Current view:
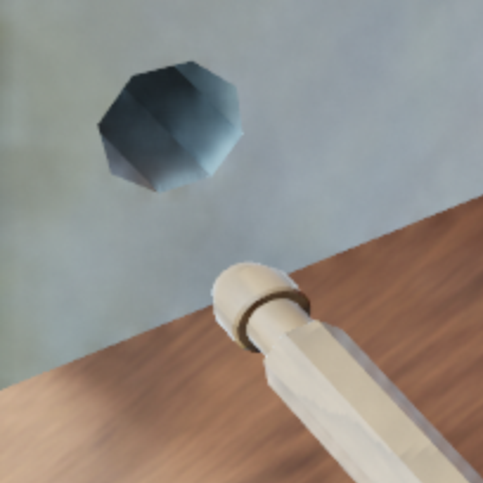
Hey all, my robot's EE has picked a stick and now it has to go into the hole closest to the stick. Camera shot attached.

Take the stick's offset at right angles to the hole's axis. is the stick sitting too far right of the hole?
no
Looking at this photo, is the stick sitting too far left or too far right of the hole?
It's sitting too far left.
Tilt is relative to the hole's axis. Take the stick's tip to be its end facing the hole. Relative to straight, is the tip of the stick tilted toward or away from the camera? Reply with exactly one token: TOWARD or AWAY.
AWAY
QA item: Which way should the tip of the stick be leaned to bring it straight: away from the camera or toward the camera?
The tip should be leaned 6° toward the camera.
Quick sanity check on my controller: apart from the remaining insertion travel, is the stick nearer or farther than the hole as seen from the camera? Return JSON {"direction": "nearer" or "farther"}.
{"direction": "farther"}
